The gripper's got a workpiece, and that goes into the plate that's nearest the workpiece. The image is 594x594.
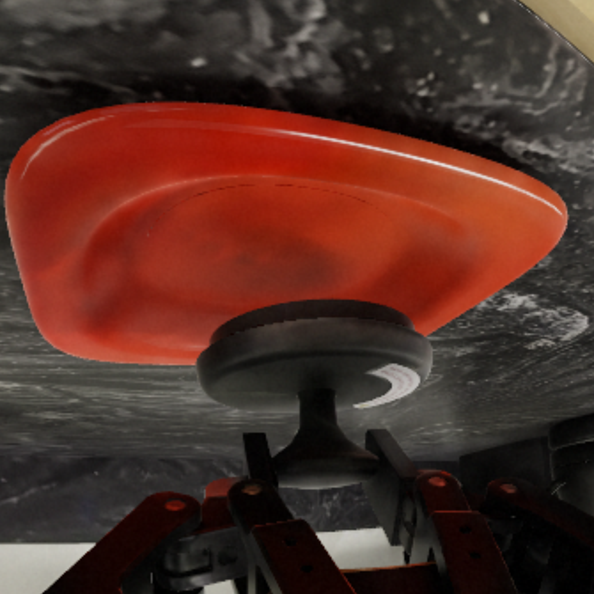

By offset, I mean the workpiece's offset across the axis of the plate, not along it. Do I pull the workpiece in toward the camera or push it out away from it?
Pull it in toward the camera, 12 mm.

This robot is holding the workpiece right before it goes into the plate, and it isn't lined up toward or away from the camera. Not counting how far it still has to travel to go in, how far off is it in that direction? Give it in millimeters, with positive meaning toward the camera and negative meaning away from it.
-12 mm

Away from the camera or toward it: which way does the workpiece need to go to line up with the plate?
toward

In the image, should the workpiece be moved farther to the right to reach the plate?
No

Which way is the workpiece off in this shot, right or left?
It's off to the right.
